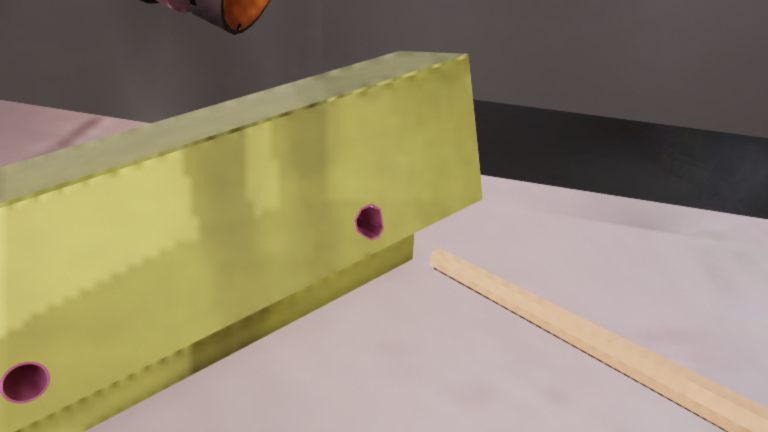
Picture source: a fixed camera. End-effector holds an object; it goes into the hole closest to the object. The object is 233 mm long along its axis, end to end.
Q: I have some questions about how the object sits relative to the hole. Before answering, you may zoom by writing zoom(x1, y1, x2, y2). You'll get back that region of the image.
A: zoom(270, 100, 520, 350)
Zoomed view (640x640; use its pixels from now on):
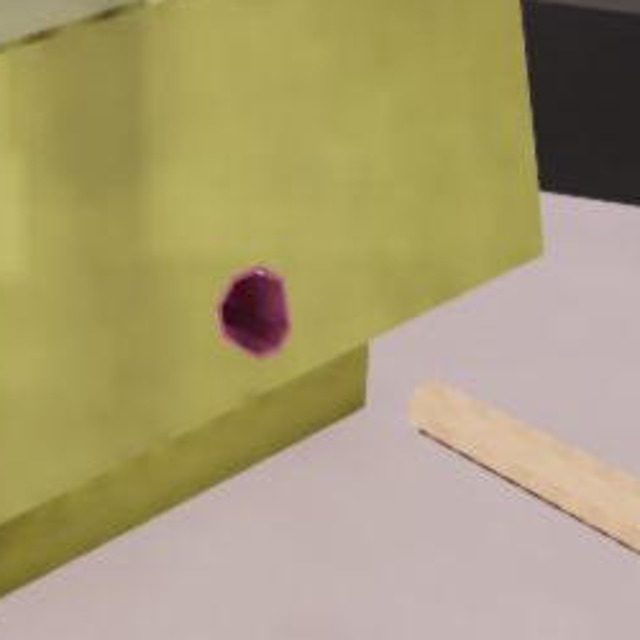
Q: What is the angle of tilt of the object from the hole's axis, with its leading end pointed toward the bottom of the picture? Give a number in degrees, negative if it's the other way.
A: -4
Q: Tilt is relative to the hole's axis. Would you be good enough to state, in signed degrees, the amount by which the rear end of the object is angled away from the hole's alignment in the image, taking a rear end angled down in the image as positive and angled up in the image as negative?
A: +4°
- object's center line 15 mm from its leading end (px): [554, 476]
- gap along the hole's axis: 20.4 mm
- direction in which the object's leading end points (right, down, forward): [-0.60, -0.30, 0.74]
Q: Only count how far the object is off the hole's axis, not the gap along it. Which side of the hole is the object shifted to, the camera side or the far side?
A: The far side, 4.7 mm.
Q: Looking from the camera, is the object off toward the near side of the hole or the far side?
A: Far side
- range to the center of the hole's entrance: 14.8 cm
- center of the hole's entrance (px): [254, 315]
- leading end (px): [426, 409]
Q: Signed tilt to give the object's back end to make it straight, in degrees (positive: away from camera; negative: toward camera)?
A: -2°
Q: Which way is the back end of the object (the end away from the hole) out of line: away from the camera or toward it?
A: Away from the camera
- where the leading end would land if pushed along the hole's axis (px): [282, 348]
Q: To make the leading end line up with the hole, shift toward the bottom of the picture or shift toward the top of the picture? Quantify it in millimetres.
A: up, 1.8 mm
